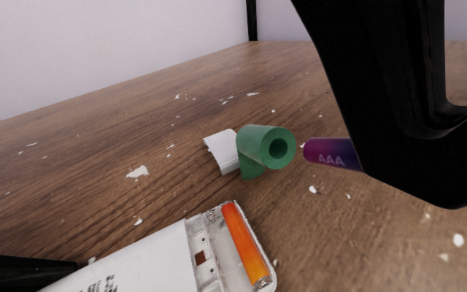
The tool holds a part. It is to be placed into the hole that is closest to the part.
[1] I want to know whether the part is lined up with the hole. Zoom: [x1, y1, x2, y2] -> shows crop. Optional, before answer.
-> [250, 70, 380, 200]
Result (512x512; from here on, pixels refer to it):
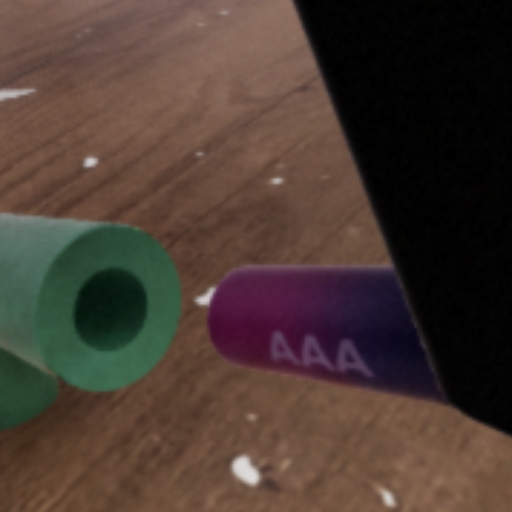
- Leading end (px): [241, 316]
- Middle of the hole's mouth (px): [111, 310]
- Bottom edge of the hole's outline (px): [98, 351]
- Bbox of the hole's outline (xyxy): [73, 267, 147, 351]
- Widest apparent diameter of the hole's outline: 86 px
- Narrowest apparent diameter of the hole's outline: 72 px
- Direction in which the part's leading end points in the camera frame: [-0.35, -0.05, 0.94]
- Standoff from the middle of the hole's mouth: 23 mm
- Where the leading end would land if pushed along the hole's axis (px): [112, 284]
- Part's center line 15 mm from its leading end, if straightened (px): [386, 351]
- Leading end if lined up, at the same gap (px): [239, 350]

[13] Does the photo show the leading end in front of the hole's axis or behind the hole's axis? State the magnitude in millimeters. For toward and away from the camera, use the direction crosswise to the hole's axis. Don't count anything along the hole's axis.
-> In front, 1 mm

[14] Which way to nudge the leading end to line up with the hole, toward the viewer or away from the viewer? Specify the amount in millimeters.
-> Away, 1 mm

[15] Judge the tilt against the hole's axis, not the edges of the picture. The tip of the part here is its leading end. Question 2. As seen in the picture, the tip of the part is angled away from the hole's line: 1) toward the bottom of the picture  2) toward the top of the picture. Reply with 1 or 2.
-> 1

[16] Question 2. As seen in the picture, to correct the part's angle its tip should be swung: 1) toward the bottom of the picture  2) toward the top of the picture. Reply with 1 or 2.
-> 2
